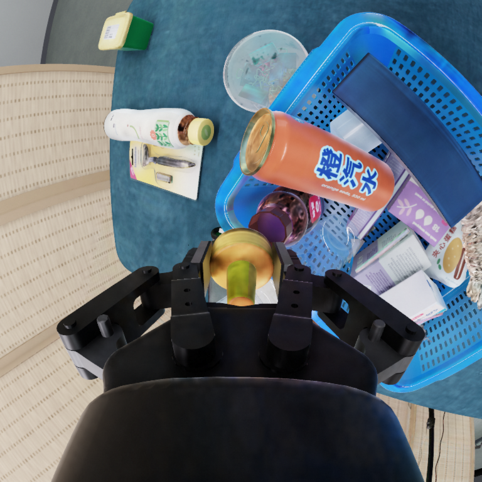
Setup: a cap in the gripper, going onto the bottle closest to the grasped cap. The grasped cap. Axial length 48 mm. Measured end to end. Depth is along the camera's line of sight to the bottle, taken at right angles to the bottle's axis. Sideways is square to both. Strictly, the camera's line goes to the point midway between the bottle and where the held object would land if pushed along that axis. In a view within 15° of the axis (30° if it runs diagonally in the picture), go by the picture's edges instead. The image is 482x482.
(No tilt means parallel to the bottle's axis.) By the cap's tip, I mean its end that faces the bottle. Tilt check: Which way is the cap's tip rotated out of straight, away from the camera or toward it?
The tip is rotated 12° away from the camera.
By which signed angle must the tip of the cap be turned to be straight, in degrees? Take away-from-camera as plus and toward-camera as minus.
-12°
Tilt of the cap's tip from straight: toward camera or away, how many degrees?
Away, 12°
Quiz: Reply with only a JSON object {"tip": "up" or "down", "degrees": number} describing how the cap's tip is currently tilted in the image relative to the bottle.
{"tip": "up", "degrees": 27}
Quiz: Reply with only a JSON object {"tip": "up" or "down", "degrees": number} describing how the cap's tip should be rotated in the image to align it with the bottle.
{"tip": "down", "degrees": 27}
